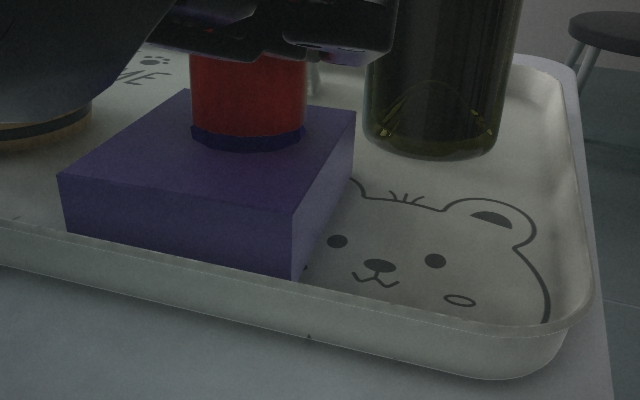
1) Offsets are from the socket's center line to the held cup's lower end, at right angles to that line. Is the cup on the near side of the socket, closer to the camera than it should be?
No
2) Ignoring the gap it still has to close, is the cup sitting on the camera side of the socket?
No
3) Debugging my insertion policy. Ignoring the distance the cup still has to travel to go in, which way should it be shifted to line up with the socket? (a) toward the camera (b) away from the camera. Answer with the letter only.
a
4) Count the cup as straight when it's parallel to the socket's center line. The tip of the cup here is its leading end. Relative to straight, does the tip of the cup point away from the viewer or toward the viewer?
toward
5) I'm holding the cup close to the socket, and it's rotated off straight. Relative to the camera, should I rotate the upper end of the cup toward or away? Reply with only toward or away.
toward
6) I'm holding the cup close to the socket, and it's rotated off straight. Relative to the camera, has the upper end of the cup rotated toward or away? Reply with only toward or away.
away
